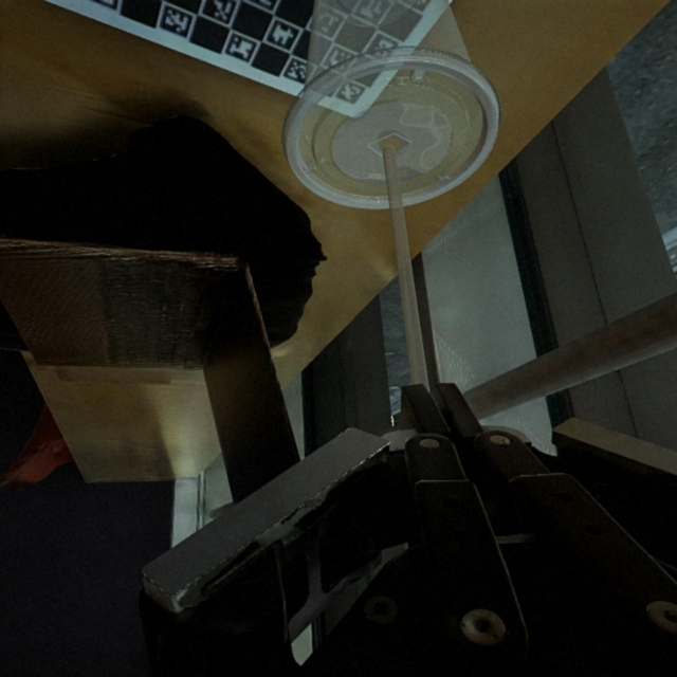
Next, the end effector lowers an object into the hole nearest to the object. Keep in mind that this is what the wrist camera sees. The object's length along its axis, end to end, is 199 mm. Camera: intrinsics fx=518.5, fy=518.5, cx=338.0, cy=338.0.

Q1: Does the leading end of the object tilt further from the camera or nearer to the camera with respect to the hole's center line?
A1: further

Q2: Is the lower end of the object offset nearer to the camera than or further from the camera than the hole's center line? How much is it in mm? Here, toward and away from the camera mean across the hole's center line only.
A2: nearer, 0.2 mm

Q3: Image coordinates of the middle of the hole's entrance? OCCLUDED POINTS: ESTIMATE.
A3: (388, 148)

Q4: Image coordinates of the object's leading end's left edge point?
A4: (382, 151)

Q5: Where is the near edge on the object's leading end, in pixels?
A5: (387, 144)

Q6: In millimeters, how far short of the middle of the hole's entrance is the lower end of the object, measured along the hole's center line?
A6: 1.3 mm

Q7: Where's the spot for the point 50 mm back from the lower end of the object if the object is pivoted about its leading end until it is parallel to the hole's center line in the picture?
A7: (400, 241)

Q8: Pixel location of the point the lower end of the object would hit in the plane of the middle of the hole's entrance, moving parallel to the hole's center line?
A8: (388, 147)
